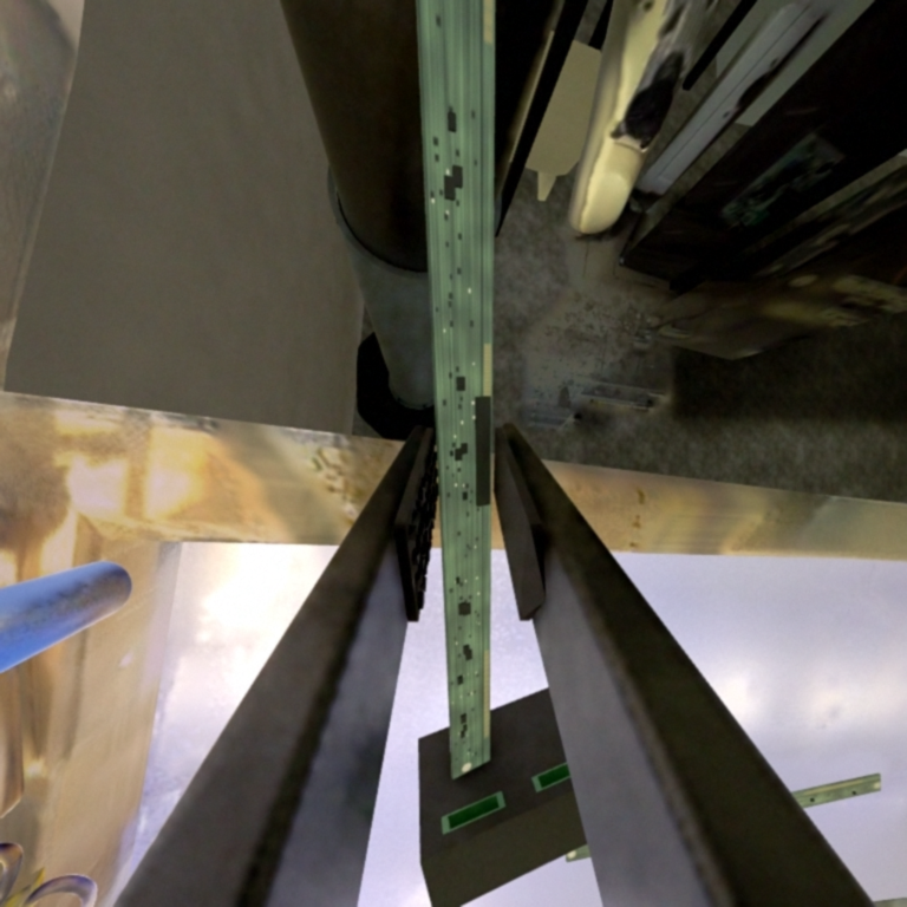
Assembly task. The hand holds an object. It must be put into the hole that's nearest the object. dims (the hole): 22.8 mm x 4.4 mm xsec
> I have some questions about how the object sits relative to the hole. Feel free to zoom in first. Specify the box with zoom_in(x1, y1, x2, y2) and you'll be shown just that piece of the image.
zoom_in(350, 627, 630, 907)
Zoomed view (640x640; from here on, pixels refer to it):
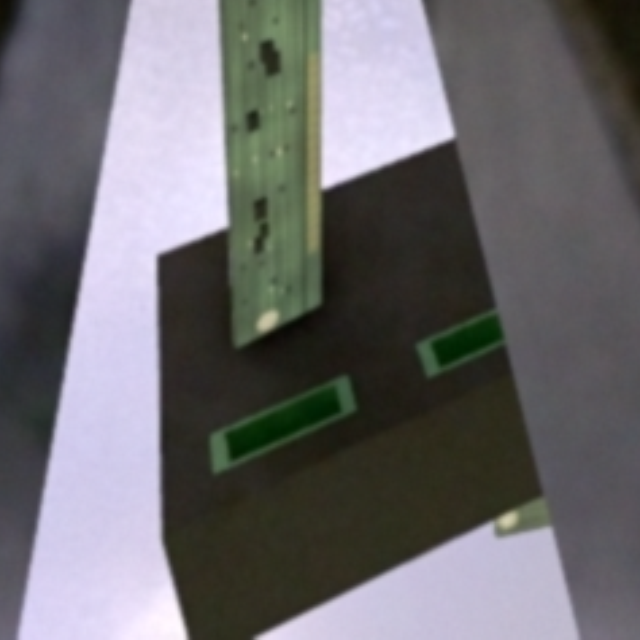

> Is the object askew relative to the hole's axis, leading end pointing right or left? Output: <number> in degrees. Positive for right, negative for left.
-8

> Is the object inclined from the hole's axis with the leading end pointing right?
No

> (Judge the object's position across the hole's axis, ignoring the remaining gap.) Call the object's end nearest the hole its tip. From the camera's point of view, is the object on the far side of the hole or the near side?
The far side

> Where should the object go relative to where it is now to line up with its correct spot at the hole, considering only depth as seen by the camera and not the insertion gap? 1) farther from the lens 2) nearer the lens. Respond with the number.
2

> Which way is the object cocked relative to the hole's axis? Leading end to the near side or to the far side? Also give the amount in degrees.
Far side, 15°

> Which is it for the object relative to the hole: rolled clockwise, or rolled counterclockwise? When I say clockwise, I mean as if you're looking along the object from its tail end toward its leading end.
Counterclockwise

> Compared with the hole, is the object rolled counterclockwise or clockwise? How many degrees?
Counterclockwise, 9°

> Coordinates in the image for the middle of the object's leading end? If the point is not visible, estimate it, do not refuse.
x=277, y=323

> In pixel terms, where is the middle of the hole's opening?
x=282, y=422

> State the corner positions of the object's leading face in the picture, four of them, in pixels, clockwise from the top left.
x=233, y=342, x=318, y=298, x=320, y=304, x=235, y=349

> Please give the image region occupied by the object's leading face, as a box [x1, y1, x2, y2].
[233, 298, 320, 349]

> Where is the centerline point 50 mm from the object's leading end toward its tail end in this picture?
x=274, y=146

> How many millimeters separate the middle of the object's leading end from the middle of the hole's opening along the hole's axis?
3.9 mm

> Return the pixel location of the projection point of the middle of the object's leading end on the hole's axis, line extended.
x=278, y=403

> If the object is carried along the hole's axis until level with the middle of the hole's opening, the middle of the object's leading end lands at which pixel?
x=282, y=340
